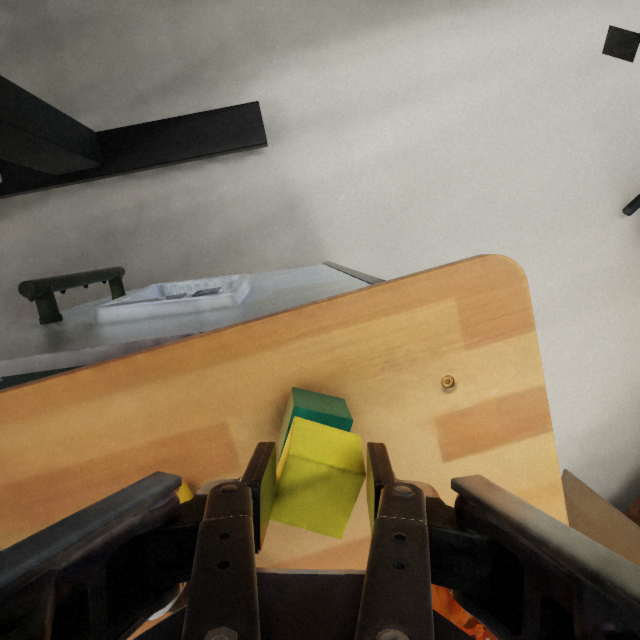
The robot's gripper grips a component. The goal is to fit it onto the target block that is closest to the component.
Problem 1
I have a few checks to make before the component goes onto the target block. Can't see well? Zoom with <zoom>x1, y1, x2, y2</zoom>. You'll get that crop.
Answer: <zoom>220, 330, 420, 530</zoom>
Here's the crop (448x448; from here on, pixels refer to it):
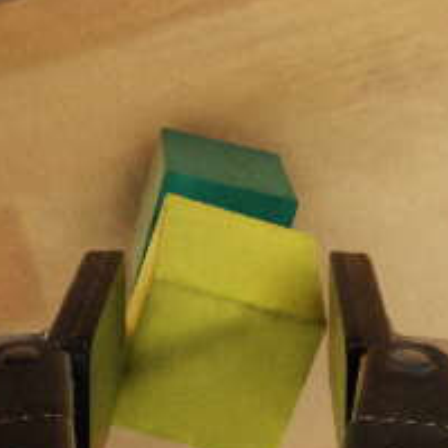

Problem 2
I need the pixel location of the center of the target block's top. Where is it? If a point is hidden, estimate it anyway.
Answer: (215, 251)

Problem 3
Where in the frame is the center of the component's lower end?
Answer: (218, 279)

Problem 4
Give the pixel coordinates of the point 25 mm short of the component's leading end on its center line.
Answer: (214, 361)

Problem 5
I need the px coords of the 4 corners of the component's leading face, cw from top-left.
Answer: (166, 191), (315, 235), (267, 363), (123, 321)

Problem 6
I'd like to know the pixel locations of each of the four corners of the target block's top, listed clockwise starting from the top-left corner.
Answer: (165, 170), (301, 201), (262, 328), (129, 300)

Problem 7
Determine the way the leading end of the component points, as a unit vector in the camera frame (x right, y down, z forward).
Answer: [0.02, -0.24, 0.97]

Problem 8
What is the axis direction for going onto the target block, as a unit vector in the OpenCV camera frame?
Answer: [-0.09, -0.17, 0.98]

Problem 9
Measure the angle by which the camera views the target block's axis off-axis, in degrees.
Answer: 26 degrees

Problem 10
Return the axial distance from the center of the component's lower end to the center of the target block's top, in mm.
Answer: 18.2 mm

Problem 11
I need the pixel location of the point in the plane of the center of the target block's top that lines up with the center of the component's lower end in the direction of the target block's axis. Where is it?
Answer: (211, 237)

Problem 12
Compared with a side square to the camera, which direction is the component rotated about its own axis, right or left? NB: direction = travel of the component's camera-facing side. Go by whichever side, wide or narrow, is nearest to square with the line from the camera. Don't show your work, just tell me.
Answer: right

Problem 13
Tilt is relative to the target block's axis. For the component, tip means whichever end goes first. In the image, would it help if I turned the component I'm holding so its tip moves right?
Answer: No

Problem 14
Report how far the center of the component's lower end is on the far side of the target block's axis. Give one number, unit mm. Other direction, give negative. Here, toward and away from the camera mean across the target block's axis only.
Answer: -3.2

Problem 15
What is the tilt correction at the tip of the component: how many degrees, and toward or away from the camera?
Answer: 3° away from the camera

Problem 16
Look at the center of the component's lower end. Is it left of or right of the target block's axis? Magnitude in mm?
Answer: left, 0.3 mm

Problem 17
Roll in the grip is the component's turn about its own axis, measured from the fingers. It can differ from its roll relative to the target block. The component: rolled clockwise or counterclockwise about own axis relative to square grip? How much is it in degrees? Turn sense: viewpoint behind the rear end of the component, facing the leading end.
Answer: clockwise, 18 degrees
